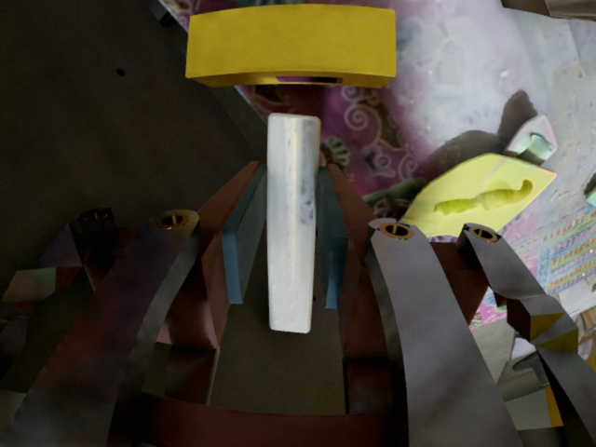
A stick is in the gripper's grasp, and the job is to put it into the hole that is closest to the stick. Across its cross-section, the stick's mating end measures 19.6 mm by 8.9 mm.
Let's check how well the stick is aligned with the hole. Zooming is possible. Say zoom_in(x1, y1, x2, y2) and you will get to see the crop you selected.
zoom_in(180, 10, 460, 290)
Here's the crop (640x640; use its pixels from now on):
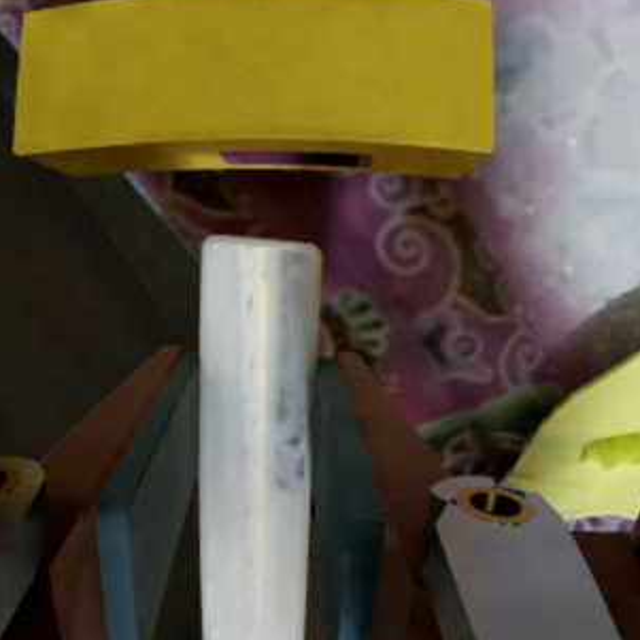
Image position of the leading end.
[260, 236]
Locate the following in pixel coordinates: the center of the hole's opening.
[296, 158]
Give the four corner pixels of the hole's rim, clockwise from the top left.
[231, 152], [359, 154], [357, 166], [240, 164]
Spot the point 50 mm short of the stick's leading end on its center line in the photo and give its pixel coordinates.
[251, 521]
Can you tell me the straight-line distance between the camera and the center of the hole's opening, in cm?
11.5 cm
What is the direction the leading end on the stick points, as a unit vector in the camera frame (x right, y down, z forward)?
[0.04, -0.95, -0.30]
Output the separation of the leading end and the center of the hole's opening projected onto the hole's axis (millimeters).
15 mm
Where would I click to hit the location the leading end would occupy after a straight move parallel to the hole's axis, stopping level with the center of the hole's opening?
[263, 152]
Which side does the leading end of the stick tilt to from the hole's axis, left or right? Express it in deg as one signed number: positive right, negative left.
0
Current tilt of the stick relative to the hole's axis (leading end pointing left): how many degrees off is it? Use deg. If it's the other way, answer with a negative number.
0
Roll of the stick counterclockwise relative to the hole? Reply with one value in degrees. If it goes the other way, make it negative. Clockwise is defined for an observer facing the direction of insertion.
-4
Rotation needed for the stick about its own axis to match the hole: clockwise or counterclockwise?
Counterclockwise
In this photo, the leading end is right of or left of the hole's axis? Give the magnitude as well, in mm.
Left, 6 mm
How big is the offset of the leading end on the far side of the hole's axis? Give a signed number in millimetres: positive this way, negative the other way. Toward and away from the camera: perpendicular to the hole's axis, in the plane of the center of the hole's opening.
-5
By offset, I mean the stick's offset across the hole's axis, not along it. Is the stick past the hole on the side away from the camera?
No
